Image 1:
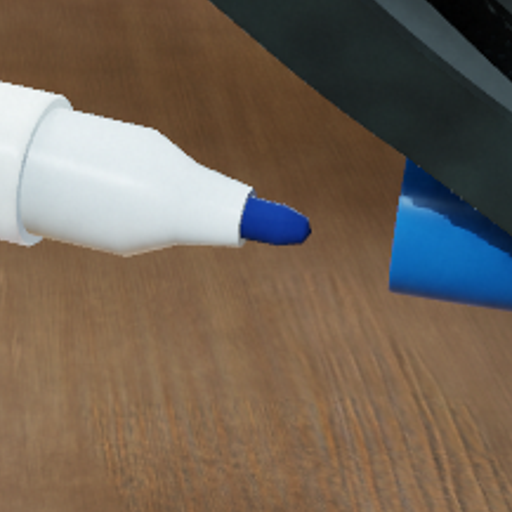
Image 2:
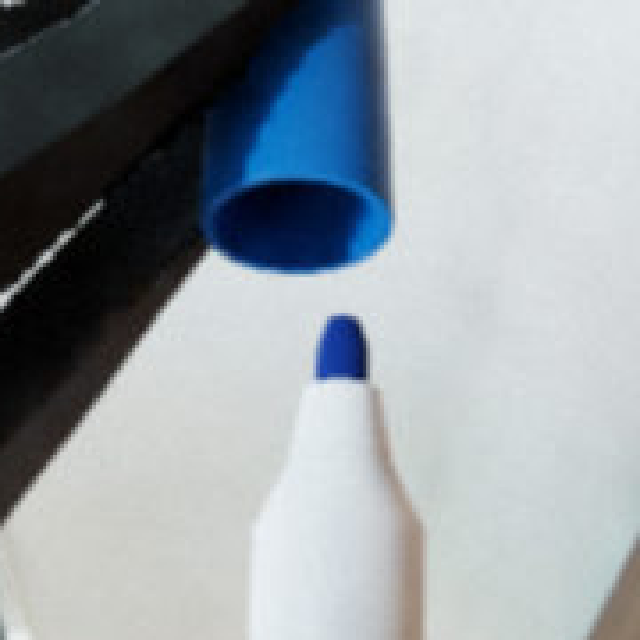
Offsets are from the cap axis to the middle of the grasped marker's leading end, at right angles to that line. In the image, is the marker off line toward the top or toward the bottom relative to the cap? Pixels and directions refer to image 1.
Toward the bottom
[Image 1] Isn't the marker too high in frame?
No
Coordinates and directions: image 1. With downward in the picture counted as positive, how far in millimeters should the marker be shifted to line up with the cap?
-3 mm
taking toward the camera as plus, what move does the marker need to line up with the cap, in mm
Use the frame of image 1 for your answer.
+2 mm
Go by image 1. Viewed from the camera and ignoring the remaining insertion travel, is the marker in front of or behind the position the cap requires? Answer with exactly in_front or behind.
behind
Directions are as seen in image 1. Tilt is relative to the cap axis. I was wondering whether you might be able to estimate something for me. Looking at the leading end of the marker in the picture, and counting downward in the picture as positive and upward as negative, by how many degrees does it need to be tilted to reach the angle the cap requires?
-3.9°
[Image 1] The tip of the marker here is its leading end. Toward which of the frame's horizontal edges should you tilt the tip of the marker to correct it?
Toward the top edge
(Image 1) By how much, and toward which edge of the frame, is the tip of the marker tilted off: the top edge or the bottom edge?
3.9° toward the bottom edge
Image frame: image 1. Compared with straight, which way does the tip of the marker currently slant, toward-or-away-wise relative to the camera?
Toward the camera
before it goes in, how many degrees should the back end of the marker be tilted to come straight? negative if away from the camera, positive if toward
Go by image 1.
+6.1°
